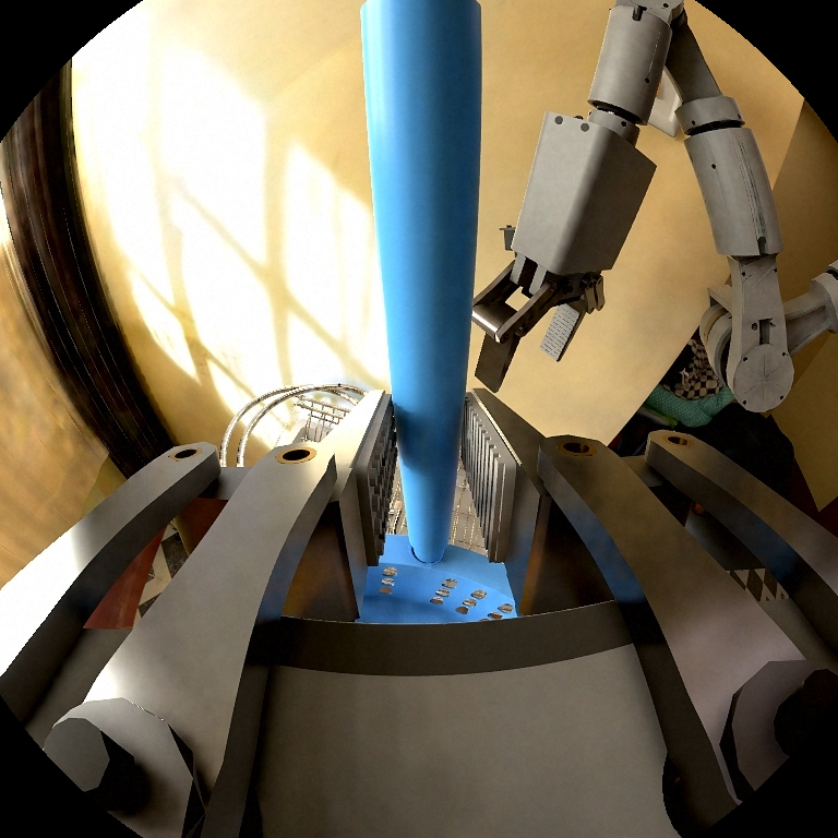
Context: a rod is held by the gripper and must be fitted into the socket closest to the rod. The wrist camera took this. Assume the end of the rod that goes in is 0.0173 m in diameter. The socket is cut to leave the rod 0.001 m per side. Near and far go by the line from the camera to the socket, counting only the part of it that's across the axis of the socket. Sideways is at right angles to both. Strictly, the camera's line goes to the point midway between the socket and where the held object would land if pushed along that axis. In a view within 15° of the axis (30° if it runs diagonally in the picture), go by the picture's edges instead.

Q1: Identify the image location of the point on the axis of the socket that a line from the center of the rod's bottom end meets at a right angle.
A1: [428, 546]

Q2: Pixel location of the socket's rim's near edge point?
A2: [420, 561]

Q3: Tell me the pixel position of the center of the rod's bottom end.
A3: [429, 549]

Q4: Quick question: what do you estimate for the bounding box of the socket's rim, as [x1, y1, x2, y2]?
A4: [411, 532, 444, 563]

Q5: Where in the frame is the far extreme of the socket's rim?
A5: [434, 534]

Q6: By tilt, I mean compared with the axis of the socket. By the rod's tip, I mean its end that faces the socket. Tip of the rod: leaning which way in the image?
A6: Right

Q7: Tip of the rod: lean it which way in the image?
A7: Left

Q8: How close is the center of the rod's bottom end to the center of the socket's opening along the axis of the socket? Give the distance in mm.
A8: 2 mm

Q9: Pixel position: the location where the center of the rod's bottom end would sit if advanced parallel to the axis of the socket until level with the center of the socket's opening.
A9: [428, 550]

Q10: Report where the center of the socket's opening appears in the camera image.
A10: [428, 547]

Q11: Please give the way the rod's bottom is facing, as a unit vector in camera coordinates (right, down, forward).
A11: [0.03, 0.69, 0.72]

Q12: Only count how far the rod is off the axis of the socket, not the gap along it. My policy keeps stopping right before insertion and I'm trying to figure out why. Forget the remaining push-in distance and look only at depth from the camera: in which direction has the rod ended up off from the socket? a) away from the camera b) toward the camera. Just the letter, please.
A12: b

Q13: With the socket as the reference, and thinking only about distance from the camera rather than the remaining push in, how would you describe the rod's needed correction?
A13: Further from the camera
